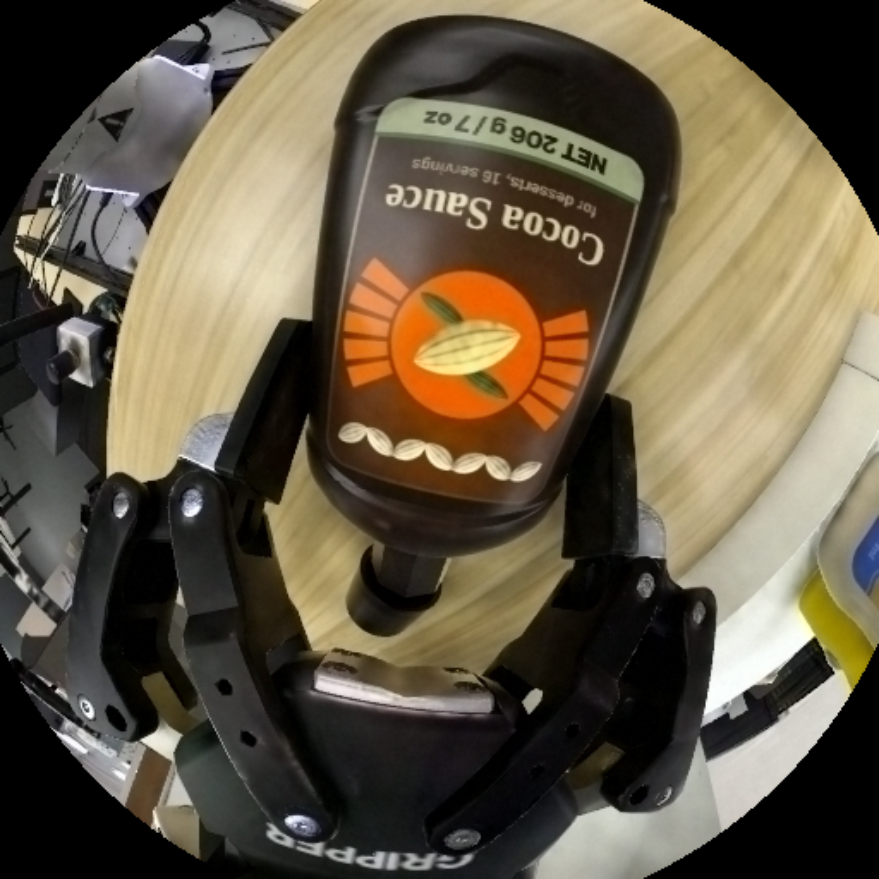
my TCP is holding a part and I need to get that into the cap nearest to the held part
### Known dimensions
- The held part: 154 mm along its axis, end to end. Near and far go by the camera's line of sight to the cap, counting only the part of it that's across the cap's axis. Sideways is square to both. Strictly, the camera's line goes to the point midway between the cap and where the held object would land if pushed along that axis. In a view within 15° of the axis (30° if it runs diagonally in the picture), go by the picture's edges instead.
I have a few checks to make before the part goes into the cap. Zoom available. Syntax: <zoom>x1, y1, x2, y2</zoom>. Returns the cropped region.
<zoom>360, 290, 690, 620</zoom>
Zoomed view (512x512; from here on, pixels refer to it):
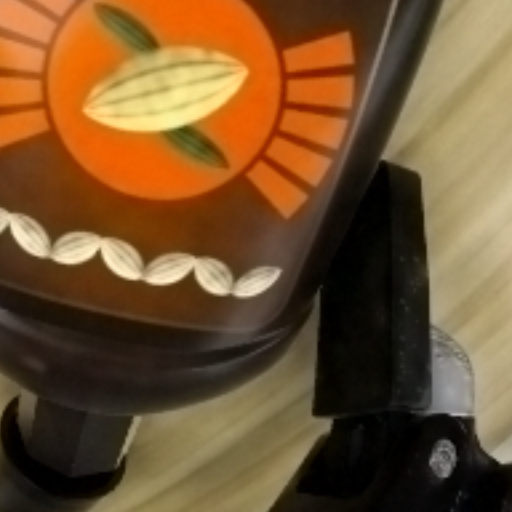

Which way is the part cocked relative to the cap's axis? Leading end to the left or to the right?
Right

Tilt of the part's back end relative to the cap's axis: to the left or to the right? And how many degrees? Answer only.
13.7° left

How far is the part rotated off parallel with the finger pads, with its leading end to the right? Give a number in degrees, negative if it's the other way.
+0.6
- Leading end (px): [75, 430]
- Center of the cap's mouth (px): [66, 440]
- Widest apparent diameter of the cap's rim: 120 px
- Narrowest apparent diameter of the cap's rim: 88 px
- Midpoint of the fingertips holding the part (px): [155, 95]
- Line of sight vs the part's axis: 39.9°
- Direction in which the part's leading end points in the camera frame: [-0.21, 0.86, 0.46]
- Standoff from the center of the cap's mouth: 4.3 mm
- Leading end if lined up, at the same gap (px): [73, 430]
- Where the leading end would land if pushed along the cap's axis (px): [67, 440]
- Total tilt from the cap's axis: 14.6°
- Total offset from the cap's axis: 0.4 mm
